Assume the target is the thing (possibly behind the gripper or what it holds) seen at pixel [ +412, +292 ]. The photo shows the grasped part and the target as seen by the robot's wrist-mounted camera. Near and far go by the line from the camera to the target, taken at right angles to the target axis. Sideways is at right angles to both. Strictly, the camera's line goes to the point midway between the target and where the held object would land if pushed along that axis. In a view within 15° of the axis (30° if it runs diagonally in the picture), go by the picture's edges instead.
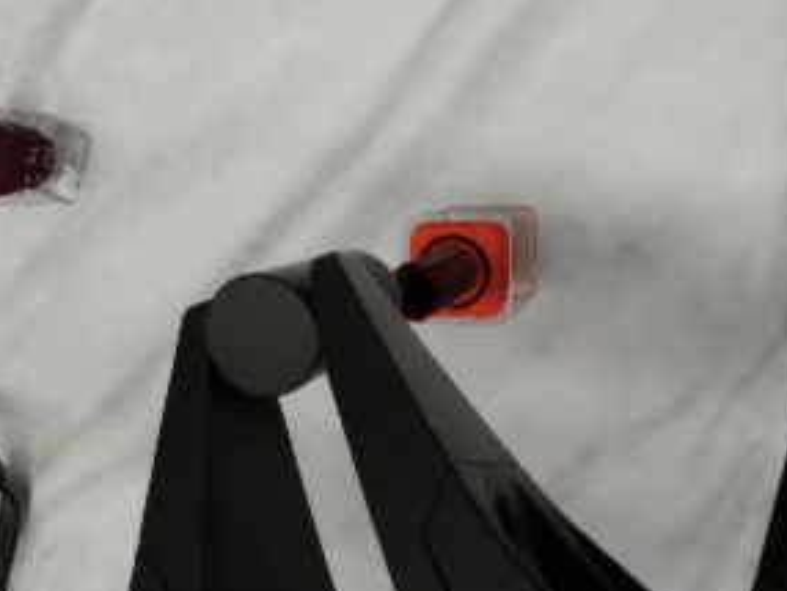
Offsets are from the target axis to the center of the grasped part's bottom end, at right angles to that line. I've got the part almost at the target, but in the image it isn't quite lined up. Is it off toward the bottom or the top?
top
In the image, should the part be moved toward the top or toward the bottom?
Bottom
